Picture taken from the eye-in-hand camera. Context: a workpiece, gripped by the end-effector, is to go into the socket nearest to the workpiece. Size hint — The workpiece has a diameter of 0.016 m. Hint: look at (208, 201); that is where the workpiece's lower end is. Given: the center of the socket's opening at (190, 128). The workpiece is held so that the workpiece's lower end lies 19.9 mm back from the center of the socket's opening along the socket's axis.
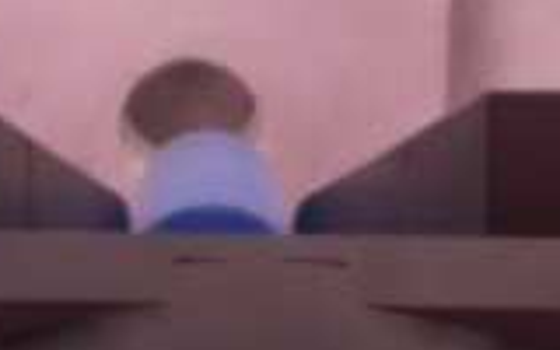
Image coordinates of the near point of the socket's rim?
(187, 59)

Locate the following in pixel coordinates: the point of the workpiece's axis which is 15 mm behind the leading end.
(209, 225)

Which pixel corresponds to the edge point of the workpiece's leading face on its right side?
(281, 198)

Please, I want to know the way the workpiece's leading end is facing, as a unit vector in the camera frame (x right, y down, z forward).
[0.04, -0.03, 1.00]

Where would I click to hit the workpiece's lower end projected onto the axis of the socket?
(192, 189)

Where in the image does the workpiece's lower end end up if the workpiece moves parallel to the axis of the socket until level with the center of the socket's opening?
(205, 140)

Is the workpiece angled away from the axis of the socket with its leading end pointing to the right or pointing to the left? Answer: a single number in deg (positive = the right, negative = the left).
0.3

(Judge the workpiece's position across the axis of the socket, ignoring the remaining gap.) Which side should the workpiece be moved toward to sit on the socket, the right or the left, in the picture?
left

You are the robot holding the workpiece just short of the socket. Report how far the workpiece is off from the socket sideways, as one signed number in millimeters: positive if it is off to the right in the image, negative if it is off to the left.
+1.7 mm

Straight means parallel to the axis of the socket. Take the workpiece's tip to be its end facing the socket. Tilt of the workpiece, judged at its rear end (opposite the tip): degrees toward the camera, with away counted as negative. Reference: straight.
12.4°

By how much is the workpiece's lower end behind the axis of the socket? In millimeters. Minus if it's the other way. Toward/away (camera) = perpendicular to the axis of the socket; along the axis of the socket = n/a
1.6
